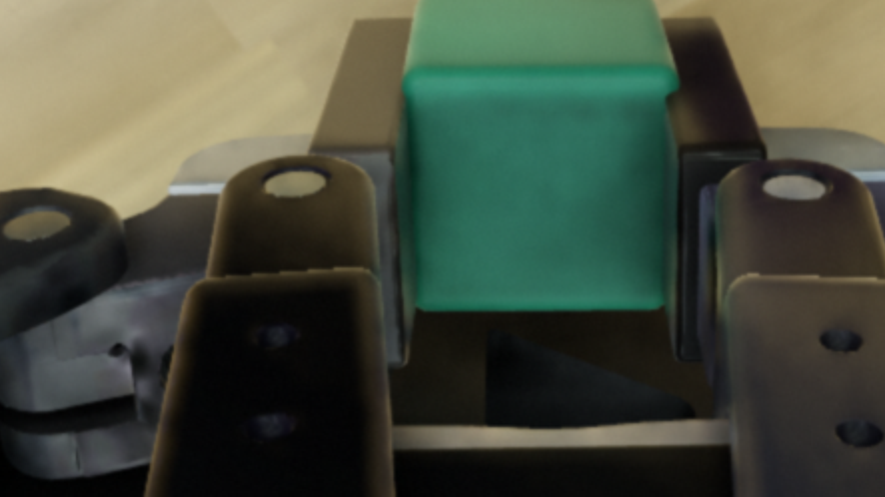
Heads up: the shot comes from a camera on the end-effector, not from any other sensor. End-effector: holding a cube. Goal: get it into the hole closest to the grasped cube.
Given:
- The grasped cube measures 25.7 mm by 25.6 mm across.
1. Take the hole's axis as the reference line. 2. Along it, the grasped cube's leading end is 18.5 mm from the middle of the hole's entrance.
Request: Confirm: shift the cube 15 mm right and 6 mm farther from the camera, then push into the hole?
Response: No. Tilt the cube's tail end 22° right and 8° farther from the camera, pivoting on its leading end. Then make that move, and push it straight in.
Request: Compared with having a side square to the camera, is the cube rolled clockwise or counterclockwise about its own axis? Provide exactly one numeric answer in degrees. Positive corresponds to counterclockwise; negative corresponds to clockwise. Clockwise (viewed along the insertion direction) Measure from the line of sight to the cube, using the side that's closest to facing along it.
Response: 1
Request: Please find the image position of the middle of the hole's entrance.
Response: [598, 428]
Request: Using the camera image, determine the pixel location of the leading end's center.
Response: [537, 255]
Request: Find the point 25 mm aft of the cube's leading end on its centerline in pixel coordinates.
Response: [538, 32]
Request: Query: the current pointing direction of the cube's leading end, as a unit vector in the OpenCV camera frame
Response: [0.00, 0.91, 0.40]
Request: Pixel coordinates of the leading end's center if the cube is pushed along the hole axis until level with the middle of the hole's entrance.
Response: [469, 392]
